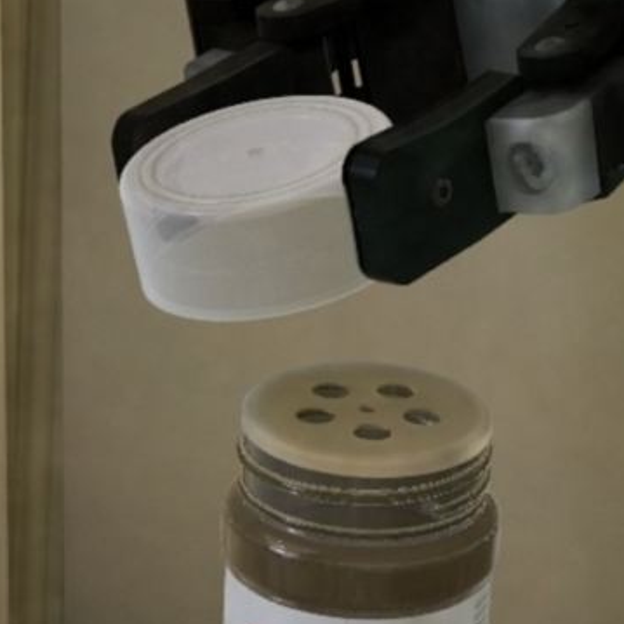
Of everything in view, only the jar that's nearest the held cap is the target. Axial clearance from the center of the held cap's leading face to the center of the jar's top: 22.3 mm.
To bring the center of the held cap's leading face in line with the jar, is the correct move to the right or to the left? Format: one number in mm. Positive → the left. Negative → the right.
-14.8

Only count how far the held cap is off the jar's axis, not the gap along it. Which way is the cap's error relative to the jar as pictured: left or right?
Left

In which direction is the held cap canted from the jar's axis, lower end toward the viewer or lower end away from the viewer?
Away

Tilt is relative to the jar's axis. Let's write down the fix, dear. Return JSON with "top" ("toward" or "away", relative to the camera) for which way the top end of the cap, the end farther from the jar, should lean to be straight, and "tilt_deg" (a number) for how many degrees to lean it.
{"top": "away", "tilt_deg": 3}

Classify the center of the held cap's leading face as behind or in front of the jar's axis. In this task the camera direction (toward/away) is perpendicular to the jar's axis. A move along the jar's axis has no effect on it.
Behind

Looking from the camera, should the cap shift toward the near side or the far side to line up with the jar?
Near side

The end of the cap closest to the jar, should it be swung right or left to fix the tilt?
It should be swung left.

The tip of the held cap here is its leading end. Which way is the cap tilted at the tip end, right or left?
Right
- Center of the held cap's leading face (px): x=278, y=256
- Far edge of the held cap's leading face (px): x=281, y=199
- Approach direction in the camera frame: [-0.05, 0.91, 0.41]
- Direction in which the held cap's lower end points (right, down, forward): [0.18, 0.88, 0.45]
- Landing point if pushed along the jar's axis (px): x=274, y=386
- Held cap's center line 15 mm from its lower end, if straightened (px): x=282, y=167
